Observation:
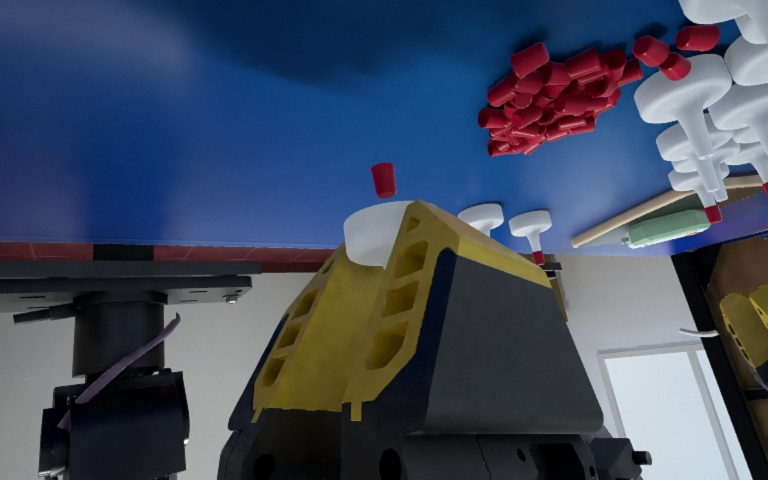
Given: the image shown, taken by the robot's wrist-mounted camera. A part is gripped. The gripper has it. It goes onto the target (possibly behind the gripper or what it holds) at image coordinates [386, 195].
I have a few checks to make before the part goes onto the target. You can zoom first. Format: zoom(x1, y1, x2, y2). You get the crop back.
zoom(320, 120, 480, 280)
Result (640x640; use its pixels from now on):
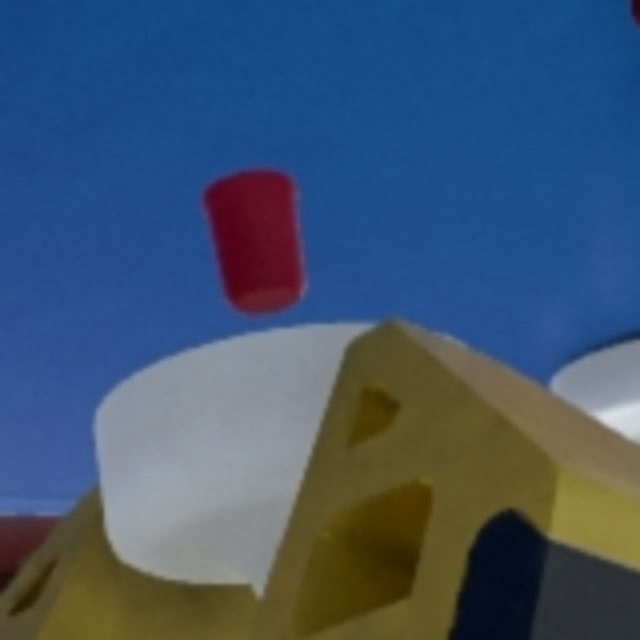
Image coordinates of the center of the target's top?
(267, 301)
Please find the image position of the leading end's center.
(288, 401)
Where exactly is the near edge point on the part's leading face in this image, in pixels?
(277, 327)
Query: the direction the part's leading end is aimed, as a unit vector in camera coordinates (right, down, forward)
[-0.13, -0.95, 0.30]
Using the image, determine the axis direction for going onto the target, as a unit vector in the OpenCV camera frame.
[-0.15, -0.95, 0.27]
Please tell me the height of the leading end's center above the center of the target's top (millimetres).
11 mm
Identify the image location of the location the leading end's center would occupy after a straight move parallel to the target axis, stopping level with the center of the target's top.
(269, 281)
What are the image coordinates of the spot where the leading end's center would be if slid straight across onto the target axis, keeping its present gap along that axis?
(286, 418)
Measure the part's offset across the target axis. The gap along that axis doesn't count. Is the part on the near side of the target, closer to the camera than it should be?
Yes
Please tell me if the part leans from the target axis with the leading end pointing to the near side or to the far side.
far side
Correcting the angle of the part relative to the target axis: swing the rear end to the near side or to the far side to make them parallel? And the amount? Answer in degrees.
far side, 2°
